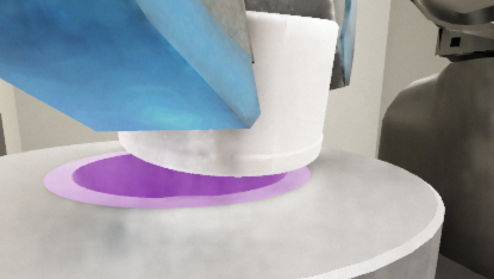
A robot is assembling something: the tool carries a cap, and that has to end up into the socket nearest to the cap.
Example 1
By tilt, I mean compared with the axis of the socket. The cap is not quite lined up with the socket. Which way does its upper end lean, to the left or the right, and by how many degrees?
To the right, 3°
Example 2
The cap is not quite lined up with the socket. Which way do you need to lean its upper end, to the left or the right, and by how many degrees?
To the left, 3°
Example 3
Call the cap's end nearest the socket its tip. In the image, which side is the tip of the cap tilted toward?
Left
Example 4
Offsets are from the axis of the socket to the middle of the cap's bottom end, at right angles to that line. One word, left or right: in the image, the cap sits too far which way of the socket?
right
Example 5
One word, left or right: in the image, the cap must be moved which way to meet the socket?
left
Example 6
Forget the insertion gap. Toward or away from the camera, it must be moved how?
Away from the camera
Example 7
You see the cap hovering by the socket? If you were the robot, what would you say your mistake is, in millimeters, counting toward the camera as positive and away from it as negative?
+4.8 mm
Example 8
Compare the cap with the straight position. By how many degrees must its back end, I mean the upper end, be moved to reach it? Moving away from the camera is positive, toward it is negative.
+11°
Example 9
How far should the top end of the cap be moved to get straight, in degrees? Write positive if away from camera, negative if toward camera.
+11°
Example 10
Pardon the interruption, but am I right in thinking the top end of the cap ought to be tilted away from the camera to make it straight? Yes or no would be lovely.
Yes
